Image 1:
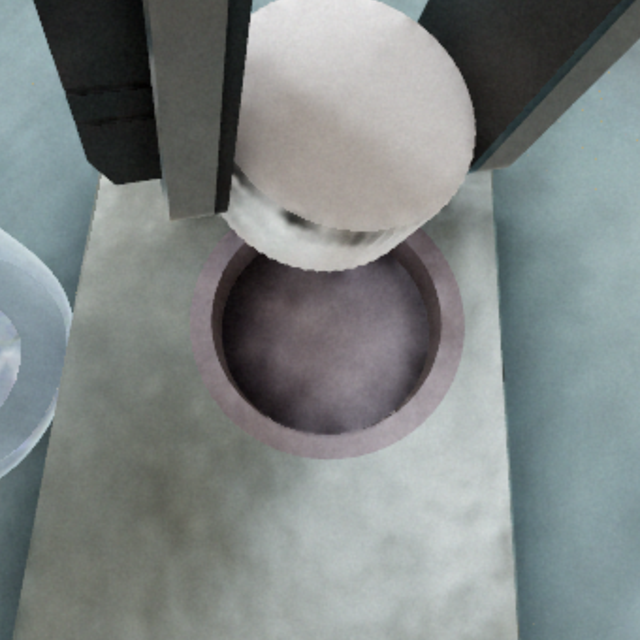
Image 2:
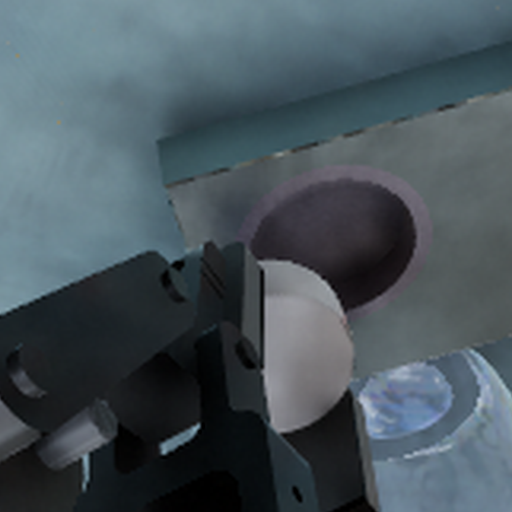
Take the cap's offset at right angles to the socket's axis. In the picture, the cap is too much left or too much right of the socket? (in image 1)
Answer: Too much left
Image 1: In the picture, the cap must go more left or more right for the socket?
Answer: More right
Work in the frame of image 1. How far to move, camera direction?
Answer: 18.1 mm toward the camera.
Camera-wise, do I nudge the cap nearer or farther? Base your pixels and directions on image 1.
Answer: nearer
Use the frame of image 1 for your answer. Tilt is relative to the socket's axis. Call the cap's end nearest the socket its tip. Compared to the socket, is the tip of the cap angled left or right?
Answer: Left.
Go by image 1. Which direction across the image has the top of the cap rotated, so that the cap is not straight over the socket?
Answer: Right
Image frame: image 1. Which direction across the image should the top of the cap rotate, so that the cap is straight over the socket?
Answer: Left
